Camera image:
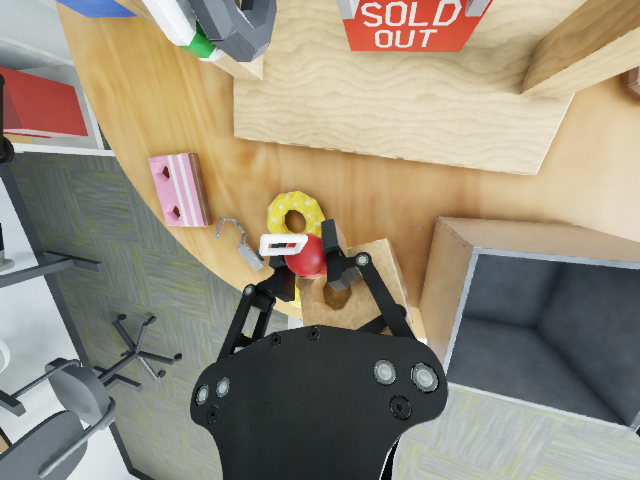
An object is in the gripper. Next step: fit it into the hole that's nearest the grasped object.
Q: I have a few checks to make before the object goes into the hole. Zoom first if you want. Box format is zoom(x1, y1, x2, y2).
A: zoom(240, 170, 420, 350)
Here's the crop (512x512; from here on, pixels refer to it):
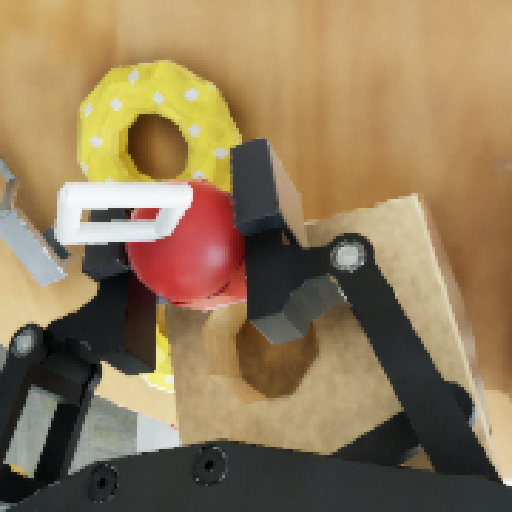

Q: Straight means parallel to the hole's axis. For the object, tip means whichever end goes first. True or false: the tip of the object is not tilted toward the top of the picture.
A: False

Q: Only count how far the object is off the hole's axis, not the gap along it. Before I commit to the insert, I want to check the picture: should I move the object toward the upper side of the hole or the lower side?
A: Move it toward the lower side in the picture.

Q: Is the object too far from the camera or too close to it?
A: Too far from the camera, by 12.8 mm.
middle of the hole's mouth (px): (258, 339)
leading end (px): (216, 251)
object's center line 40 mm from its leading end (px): (102, 207)
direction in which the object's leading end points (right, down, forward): [0.38, 0.23, 0.89]
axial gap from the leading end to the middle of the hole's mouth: 7.5 mm
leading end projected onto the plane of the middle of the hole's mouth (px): (230, 259)
